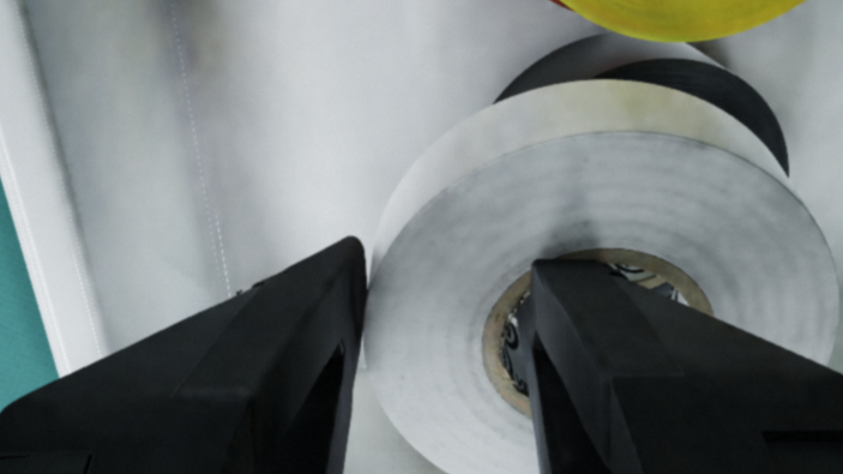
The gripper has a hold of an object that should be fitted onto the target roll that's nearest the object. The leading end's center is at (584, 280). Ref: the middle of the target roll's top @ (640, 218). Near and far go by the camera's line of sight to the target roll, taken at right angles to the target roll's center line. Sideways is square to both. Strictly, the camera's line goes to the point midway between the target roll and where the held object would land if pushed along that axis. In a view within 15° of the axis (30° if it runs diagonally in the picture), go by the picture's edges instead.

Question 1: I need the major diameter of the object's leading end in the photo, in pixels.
434
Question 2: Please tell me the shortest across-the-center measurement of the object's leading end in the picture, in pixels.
352
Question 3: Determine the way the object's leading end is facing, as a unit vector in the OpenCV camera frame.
[0.01, -0.55, 0.84]
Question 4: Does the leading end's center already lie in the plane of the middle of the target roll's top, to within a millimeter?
no
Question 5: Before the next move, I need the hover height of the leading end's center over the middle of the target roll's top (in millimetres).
24
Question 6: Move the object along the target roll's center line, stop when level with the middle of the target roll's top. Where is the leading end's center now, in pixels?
(542, 218)
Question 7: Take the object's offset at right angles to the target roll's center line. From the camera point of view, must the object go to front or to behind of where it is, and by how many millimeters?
To behind, 15 mm
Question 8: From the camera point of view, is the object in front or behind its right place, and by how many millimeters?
In front, 15 mm
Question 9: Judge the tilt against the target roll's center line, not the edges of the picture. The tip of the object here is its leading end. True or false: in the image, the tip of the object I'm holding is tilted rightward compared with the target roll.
True
